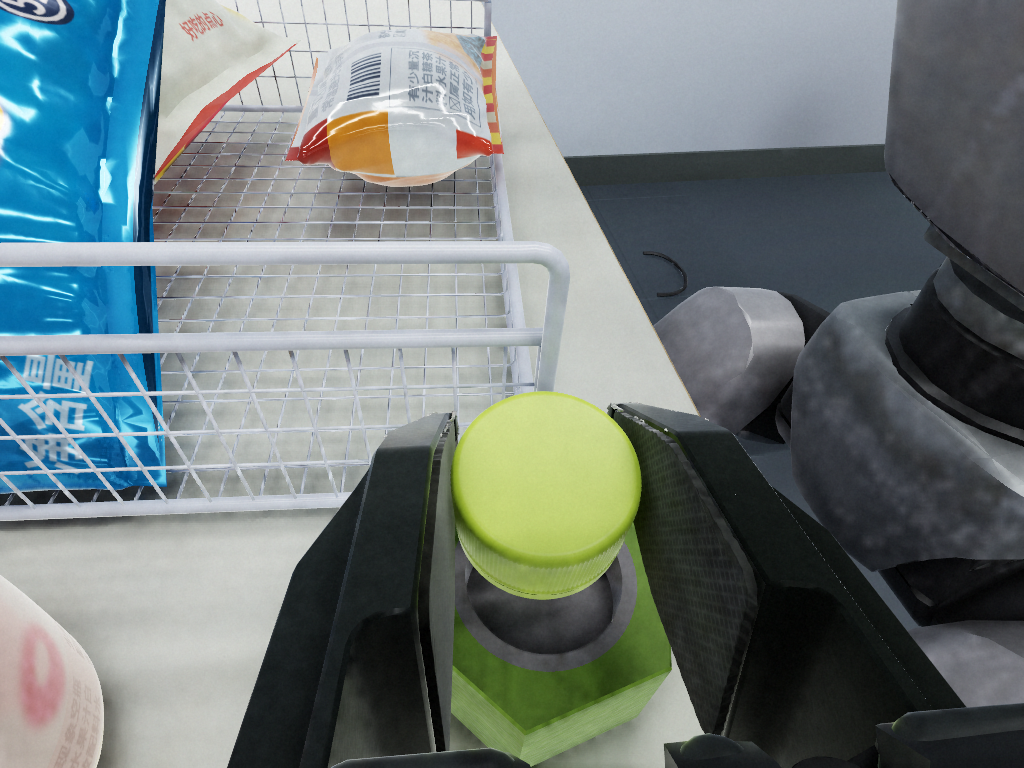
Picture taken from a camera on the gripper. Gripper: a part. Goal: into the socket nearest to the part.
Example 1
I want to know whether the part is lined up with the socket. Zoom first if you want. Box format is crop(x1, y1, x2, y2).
crop(400, 300, 780, 680)
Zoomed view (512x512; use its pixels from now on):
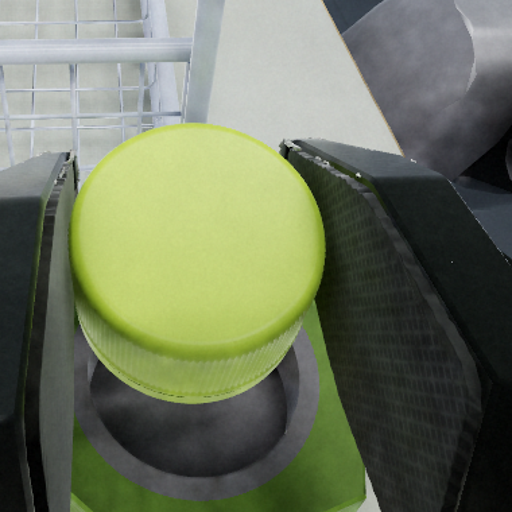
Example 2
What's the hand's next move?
Swing the part's back end 10° farther from the camera, pivoting on its lower end. Move the part 2.6 mm right. Then push it straight in.
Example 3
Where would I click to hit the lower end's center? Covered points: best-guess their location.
(188, 287)
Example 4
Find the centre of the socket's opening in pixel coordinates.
(193, 366)
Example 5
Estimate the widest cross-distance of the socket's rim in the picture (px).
214 px
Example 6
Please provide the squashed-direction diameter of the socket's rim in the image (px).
198 px
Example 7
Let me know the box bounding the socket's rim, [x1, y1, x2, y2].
[88, 275, 299, 476]
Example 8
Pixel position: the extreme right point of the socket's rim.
(299, 387)
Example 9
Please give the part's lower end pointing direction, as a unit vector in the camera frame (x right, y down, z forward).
[-0.02, 0.56, 0.83]
